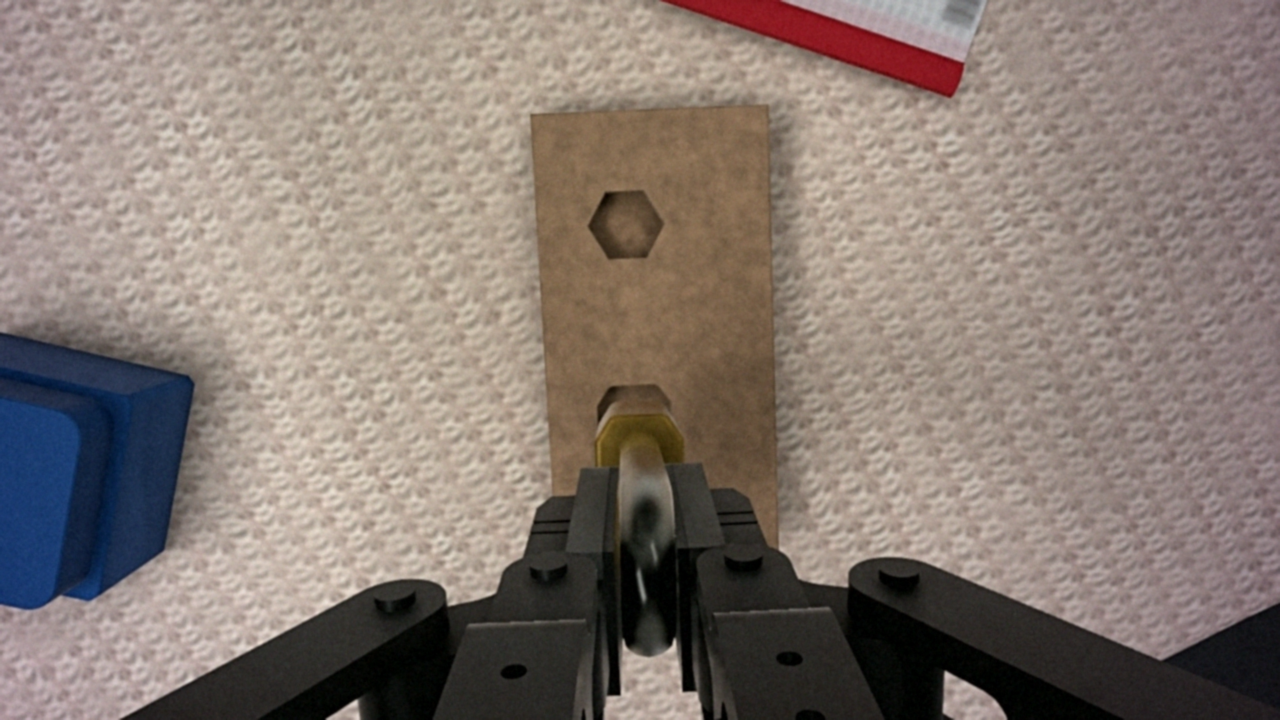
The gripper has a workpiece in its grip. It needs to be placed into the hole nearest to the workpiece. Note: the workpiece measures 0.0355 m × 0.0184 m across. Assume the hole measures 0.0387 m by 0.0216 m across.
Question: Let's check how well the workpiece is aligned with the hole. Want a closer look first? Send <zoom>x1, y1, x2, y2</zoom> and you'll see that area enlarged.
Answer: <zoom>430, 210, 940, 720</zoom>
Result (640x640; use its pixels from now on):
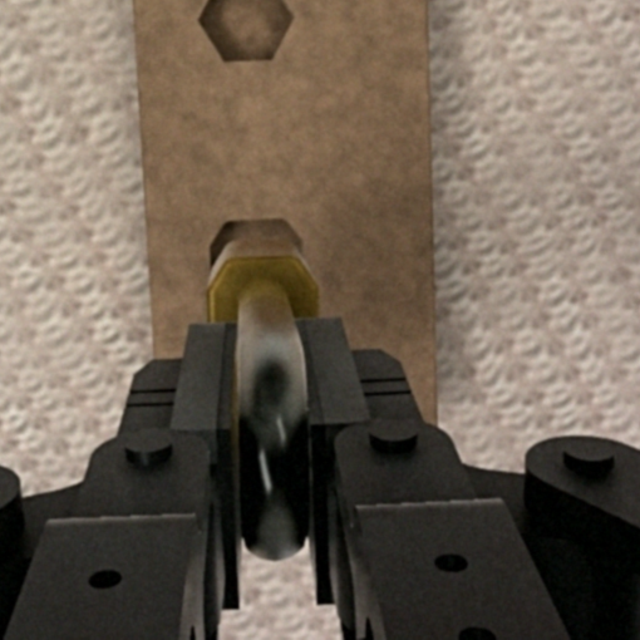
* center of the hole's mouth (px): (258, 302)
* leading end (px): (261, 332)
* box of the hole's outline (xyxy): [209, 218, 307, 384]
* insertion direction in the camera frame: [-0.03, -0.14, 0.99]
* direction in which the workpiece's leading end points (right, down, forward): [-0.02, -0.04, 1.00]
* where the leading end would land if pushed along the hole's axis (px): (256, 283)
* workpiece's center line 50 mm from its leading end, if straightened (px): (271, 422)
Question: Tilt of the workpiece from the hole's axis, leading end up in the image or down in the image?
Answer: down
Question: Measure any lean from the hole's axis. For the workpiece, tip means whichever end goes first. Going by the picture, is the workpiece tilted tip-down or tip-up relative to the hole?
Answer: tip-down
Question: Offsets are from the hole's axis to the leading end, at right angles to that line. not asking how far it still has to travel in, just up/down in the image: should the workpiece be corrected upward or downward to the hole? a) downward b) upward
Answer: a
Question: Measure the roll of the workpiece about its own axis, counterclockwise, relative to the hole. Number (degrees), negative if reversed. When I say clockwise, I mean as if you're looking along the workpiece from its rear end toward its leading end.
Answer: -1.4
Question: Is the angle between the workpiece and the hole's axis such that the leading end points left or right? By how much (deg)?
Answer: right, 0.6°
